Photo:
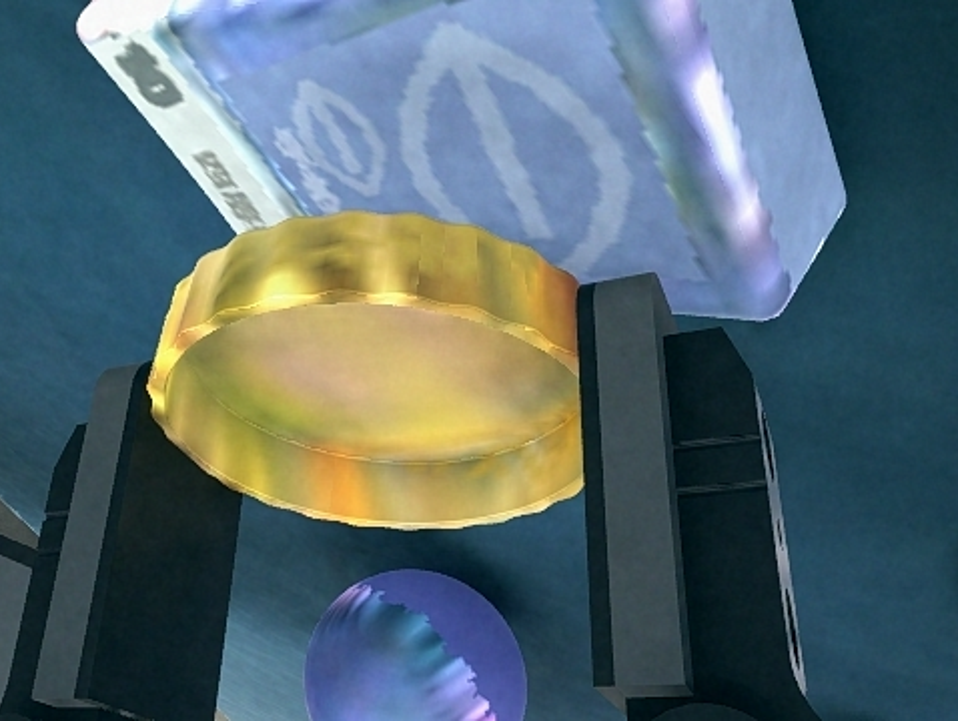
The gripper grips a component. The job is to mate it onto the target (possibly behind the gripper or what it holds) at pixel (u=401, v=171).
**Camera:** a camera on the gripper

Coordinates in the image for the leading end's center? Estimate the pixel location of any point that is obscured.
(387, 352)

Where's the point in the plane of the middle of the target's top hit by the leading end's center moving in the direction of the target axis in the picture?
(454, 228)

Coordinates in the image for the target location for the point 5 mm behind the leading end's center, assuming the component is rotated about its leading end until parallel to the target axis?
(368, 389)

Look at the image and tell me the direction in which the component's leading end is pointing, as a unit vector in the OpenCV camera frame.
[0.11, -0.84, 0.54]

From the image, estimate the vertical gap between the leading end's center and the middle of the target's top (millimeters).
18

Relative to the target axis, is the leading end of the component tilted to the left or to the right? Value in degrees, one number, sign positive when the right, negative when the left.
-18

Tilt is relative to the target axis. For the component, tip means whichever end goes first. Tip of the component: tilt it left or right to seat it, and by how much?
Right by 18°

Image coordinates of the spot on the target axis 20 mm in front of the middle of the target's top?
(321, 308)

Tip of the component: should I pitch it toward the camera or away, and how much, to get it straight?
Toward, 8°

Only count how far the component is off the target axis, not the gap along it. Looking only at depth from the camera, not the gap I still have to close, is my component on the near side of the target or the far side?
It's on the far side.

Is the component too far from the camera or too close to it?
Too far from the camera, by 5 mm.
